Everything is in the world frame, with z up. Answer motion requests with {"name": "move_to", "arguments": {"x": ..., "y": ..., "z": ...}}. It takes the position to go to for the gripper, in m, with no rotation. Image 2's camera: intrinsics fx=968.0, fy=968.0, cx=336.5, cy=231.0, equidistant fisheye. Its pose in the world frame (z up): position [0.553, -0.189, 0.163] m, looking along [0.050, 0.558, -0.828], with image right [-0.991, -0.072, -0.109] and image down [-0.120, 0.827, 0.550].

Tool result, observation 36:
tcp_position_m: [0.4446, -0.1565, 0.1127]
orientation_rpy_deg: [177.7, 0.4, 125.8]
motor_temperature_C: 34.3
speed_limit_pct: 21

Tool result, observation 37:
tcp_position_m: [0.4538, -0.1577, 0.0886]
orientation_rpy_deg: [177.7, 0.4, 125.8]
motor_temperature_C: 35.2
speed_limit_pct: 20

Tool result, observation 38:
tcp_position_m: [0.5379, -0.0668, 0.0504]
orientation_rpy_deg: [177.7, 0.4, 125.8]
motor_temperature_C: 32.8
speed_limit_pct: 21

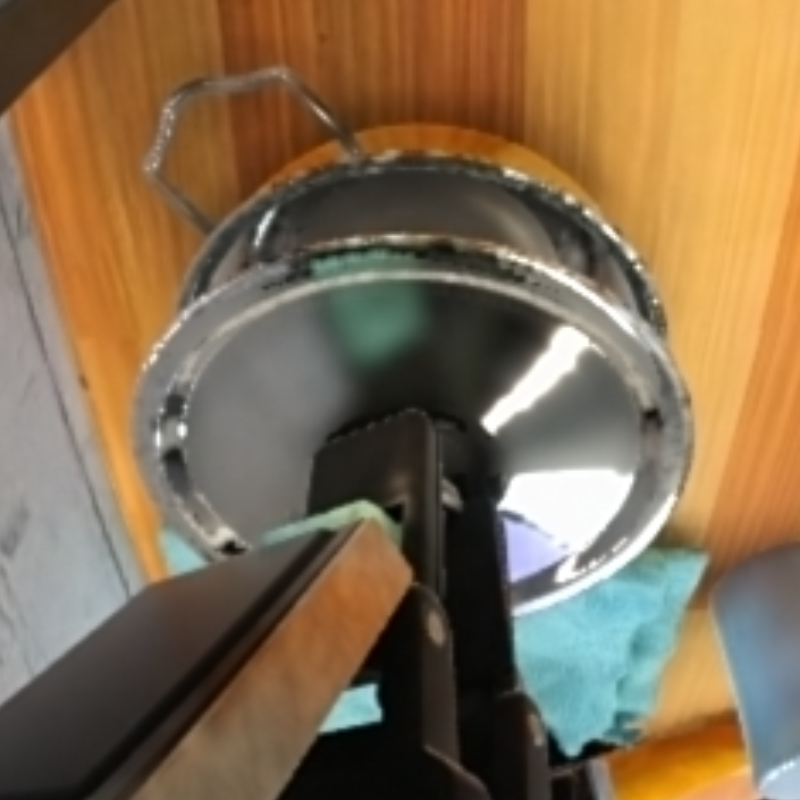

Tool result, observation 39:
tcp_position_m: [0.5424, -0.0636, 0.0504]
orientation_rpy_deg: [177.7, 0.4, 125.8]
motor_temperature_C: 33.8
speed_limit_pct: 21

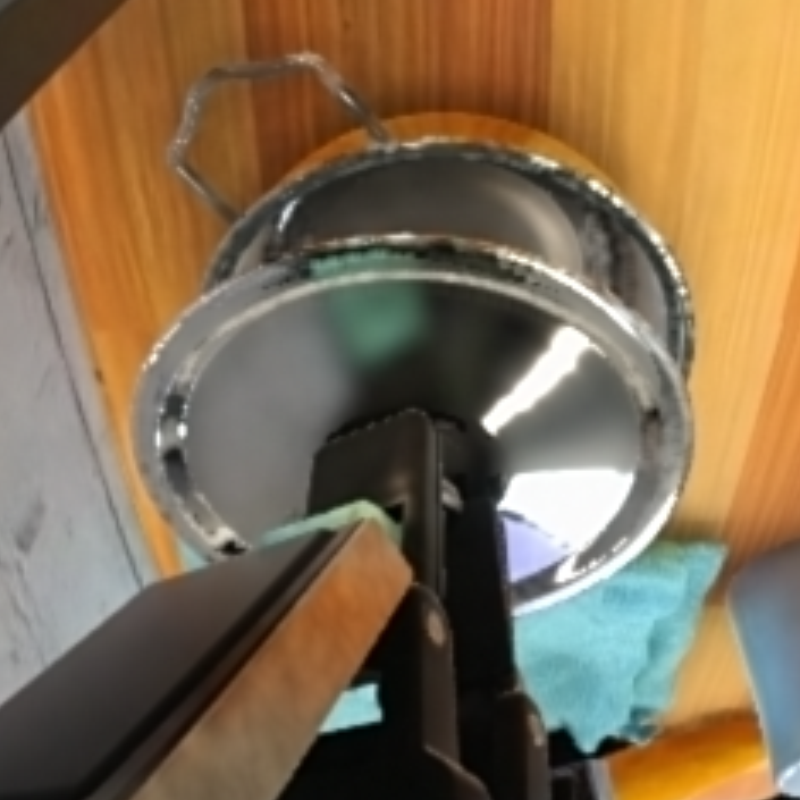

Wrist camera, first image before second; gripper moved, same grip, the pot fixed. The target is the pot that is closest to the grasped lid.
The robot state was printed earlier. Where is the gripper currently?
[0.5424, -0.0636, 0.0504]
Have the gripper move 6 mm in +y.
{"name": "move_to", "arguments": {"x": 0.5424, "y": -0.0576, "z": 0.0504}}
